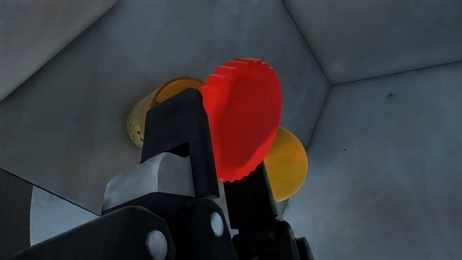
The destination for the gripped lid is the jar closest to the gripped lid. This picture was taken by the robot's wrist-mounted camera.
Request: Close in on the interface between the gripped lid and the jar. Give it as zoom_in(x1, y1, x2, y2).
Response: zoom_in(60, 0, 310, 250)
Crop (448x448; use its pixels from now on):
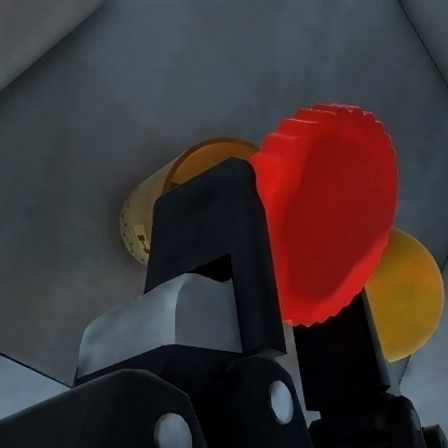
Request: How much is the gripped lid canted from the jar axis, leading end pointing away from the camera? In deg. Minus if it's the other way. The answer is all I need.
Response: -8
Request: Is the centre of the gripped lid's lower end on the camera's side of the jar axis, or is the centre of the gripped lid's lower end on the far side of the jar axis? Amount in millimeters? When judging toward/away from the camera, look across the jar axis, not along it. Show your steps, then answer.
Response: Leading end at (314, 214), jar at (236, 214)
Gap along the axis ≈ 32.5 mm
Pushed straight on, it lands at (242, 222)
Its miss has a component of 4.5 px away from the camera
Scale that way ≈ 2.95 px/mm
Offset = 4.5 / 2.95 = 1.5 mm
Answer: 1.5 mm to the far side
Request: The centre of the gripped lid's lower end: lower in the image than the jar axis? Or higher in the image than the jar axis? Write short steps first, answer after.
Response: Leading end at (314, 214), jar at (236, 214)
Gap along the axis ≈ 32.5 mm
Pushed straight on, it lands at (242, 222)
Its miss has a component of 8.9 px down in the image
Scale that way ≈ 3.4 px/mm
Offset = 8.9 / 3.4 = 2.6 mm
Answer: lower
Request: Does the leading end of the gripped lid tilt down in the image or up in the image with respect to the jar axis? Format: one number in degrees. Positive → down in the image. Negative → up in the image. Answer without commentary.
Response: -19
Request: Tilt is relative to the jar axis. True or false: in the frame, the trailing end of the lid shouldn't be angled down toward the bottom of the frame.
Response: True
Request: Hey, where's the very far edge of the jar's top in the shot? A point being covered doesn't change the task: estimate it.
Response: (296, 207)
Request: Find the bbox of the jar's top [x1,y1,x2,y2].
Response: [160, 137, 296, 290]
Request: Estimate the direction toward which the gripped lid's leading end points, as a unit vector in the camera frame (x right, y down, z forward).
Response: [-0.74, -0.27, 0.62]
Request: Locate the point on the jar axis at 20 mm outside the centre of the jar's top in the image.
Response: (276, 208)
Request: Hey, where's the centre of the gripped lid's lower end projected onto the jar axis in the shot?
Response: (308, 203)
